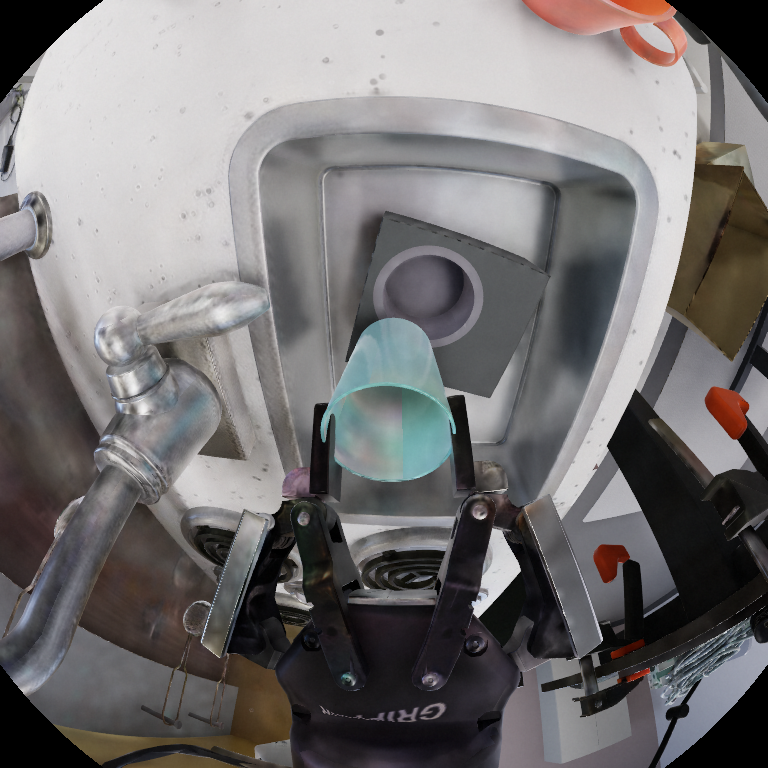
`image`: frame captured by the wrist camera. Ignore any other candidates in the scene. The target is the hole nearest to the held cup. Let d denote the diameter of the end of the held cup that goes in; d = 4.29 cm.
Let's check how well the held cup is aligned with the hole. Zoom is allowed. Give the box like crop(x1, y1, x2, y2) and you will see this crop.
crop(210, 210, 510, 510)
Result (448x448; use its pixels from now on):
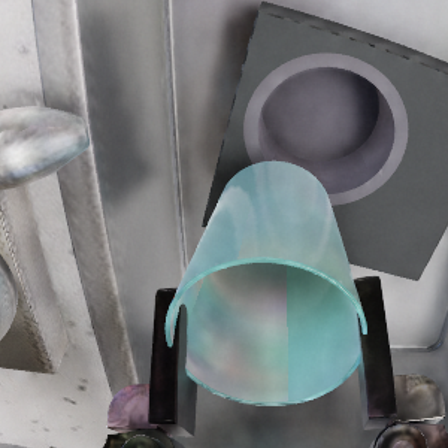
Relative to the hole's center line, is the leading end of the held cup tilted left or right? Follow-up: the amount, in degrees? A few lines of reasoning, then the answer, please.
Leading end at [274, 210]
50 mm back along its center line: [270, 299]
If it were straight, that would be at [271, 302]
The difference has a component of 0.9 px left
At about 3.8 px/mm, that's 0.9 / 3.8 = 0.2 mm
Its rear end leans asin(0.2 / 50) = 0° that way
Answer: 0 degrees
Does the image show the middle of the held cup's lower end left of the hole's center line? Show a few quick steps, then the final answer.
Leading end at [274, 210], hole at [327, 133]
Gap along the axis ≈ 5.6 mm
Pushed straight in, it lands at [275, 203]
Its miss has a component of 57.2 px left
Scale that way ≈ 2.9 px/mm
Offset = 57.2 / 2.9 = 19.7 mm
Answer: yes
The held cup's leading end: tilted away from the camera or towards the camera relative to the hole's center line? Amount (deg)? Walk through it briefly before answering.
If it were straight, the held cup would be seen about 29° from end-on
It's seen about 27° from end-on
Its rear end leans 29 - 27 = 2° towards the camera, so its leading end points away from the camera
Answer: 2 degrees away
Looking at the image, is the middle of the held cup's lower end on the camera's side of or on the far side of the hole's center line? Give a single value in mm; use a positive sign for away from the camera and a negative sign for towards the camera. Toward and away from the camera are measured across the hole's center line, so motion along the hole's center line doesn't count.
+25.0
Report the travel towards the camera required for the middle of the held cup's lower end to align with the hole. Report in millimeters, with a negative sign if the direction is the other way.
+25.0
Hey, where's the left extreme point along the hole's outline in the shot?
[257, 138]
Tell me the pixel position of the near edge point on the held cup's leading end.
[269, 159]
